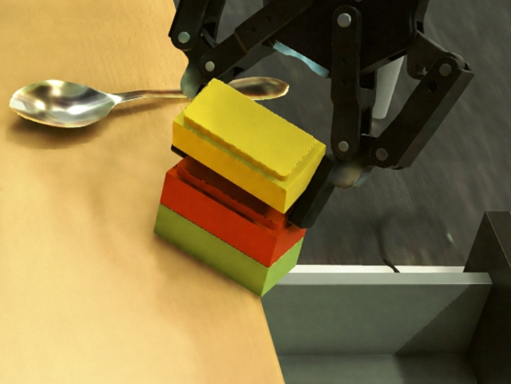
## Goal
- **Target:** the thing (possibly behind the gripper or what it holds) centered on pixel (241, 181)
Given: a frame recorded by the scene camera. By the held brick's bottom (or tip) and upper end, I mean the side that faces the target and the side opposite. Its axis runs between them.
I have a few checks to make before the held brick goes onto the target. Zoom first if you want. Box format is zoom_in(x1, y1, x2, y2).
zoom_in(150, 30, 370, 250)
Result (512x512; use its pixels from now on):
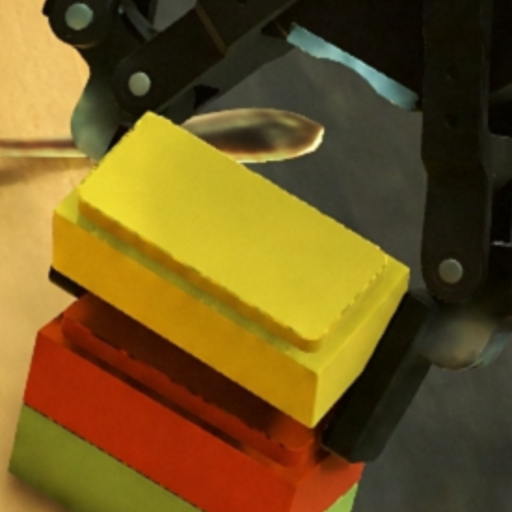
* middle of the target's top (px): (212, 353)
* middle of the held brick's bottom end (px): (226, 296)
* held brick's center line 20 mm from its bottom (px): (231, 236)
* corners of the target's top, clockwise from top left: (56, 313), (132, 255), (369, 393), (297, 455)
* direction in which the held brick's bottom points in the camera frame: [-0.05, 0.57, 0.82]
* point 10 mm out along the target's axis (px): (222, 314)
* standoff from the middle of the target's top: 15 mm
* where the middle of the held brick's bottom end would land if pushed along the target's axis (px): (213, 352)
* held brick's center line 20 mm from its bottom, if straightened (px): (246, 217)
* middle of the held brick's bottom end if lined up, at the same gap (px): (226, 296)
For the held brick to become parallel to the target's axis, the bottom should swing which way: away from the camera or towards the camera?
towards
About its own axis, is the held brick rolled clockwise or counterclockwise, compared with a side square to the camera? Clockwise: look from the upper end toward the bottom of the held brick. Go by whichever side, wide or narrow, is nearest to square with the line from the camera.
clockwise
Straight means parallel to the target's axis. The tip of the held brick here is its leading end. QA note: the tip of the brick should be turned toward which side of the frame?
Left
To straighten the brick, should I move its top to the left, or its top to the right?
Top to the right
